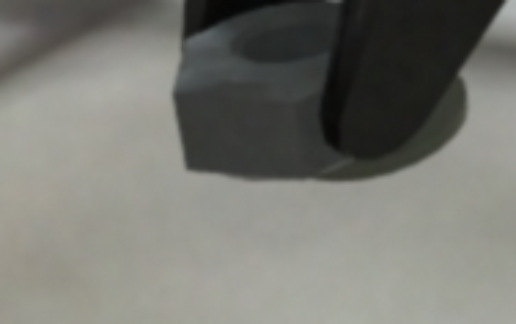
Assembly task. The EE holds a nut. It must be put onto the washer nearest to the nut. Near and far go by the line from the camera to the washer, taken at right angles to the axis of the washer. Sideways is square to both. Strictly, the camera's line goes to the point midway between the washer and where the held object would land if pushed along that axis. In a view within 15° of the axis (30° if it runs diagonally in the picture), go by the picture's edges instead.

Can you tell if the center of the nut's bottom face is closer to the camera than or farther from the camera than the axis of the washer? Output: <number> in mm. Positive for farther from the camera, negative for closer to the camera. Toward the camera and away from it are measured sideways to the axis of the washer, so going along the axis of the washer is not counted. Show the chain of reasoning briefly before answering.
Leading end at (304, 128), washer at (369, 101)
Gap along the axis ≈ 1.3 mm
Pushed straight on, it lands at (307, 142)
Its miss has a component of 25.6 px closer to the camera
Scale that way ≈ 6.68 px/mm
Offset = 25.6 / 6.68 = 3.8 mm
Final answer: -3.8
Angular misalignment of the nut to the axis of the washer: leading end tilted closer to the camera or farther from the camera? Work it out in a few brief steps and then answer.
If it were straight, the nut would be seen about 57° from end-on
It's seen about 60° from end-on
Its back end leans 60 - 57 = 3° farther from the camera, so its leading end points closer to the camera
Final answer: closer
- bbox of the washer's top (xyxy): [264, 52, 465, 161]
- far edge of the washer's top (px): (358, 56)
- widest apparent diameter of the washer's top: 205 px
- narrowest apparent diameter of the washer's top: 100 px
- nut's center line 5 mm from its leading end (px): (297, 72)
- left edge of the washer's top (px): (264, 125)
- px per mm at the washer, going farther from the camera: 6.3
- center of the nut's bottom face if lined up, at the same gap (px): (367, 88)
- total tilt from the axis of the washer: 4 degrees
